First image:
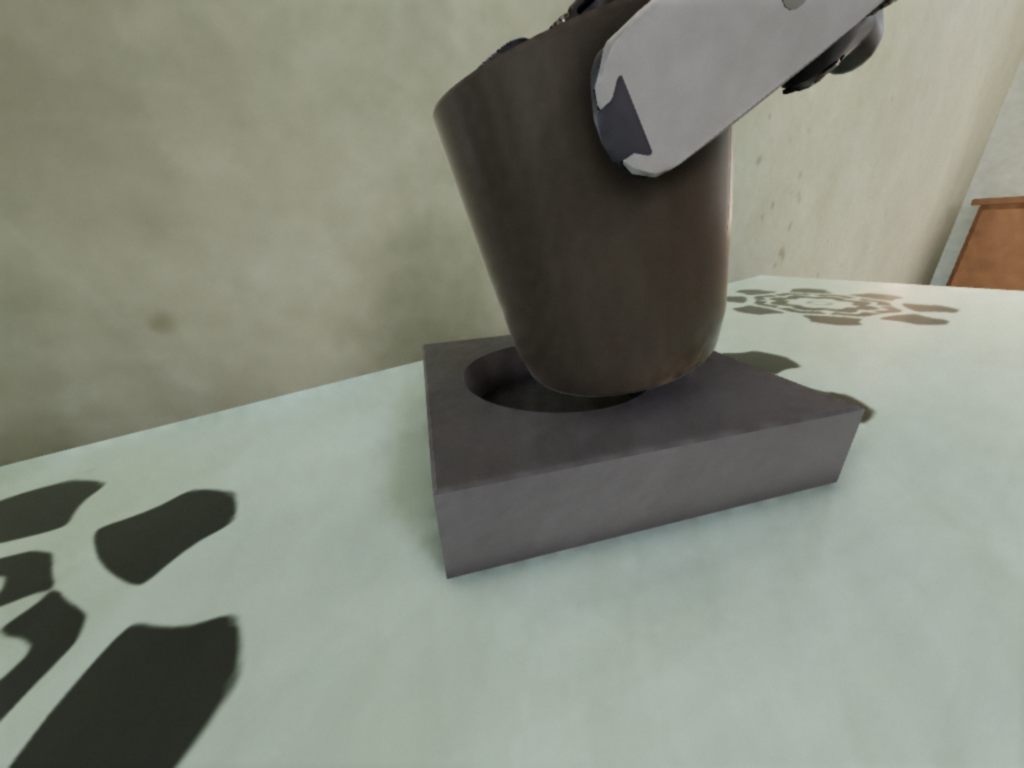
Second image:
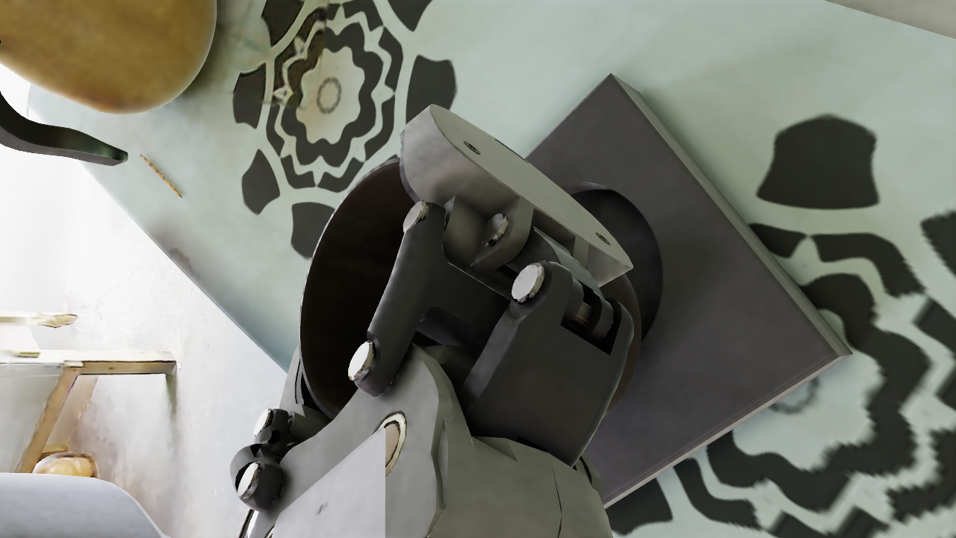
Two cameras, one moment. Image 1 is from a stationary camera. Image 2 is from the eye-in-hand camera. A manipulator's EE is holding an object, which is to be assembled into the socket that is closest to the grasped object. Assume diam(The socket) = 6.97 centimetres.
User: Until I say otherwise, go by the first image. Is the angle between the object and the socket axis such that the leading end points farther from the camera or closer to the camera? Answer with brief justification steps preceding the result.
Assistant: If it were straight, the object would be seen about 72° from end-on
It's seen about 63° from end-on
Its tail end leans 72 - 63 = 9° closer to the camera, so its leading end points farther from the camera
=> Farther
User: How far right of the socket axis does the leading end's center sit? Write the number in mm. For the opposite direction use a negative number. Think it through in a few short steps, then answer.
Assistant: Leading end at (615,347), socket at (554,369)
Gap along the axis ≈ 9.2 mm
Pushed straight in, it lands at (613,371)
Its miss has a component of 59.1 px right
Scale that way ≈ 2.72 px/mm
Offset = 59.1 / 2.72 = 21.7 mm
=> 21.7
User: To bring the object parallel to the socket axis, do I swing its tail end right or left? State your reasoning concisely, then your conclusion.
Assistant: Leading end at (615,347)
50 mm back along its center line: (589,196)
If it were straight, that would be at (627,189)
The difference has a component of 38.5 px left
At about 3.49 px/mm, that's 38.5 / 3.49 = 11.0 mm
Its tail end leans asin(11.0 / 50) = 13° that way, so its leading end points right
=> Right
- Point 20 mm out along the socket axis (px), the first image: (555,317)
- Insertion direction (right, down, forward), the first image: [0.04, 0.92, 0.40]
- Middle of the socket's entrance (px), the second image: (568,279)
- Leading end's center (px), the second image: (563,340)
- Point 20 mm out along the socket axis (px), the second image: (538,275)
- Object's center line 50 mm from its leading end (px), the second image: (454,309)
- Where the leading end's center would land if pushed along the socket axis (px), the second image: (576,339)
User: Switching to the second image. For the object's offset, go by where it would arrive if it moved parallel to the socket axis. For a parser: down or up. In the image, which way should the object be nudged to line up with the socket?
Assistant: up
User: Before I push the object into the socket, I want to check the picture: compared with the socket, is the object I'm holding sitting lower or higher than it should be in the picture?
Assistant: lower
